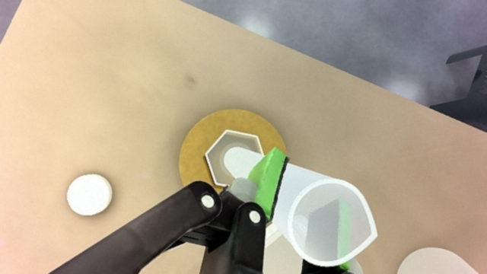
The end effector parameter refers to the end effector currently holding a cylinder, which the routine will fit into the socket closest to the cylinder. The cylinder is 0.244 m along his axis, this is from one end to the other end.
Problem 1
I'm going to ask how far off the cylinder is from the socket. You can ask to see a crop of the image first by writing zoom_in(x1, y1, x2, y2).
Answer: zoom_in(160, 70, 340, 250)
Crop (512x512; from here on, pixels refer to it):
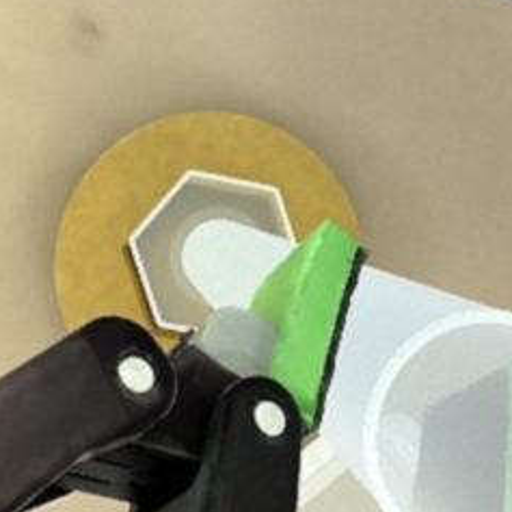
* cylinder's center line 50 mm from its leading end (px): (236, 268)

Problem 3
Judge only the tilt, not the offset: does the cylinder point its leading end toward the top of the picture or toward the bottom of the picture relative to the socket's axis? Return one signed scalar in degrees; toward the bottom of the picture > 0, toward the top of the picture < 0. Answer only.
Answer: -4
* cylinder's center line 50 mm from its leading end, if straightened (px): (219, 259)
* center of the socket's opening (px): (210, 265)

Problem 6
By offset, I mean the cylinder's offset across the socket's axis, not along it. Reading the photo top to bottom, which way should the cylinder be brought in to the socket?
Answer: Toward the bottom

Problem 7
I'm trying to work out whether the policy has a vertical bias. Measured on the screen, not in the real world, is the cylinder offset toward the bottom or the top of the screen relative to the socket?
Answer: Top
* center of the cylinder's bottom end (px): (217, 255)
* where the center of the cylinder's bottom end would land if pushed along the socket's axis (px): (217, 255)

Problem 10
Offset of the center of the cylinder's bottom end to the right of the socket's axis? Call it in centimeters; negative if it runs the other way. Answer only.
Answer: +0.30
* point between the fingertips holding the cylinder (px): (395, 328)
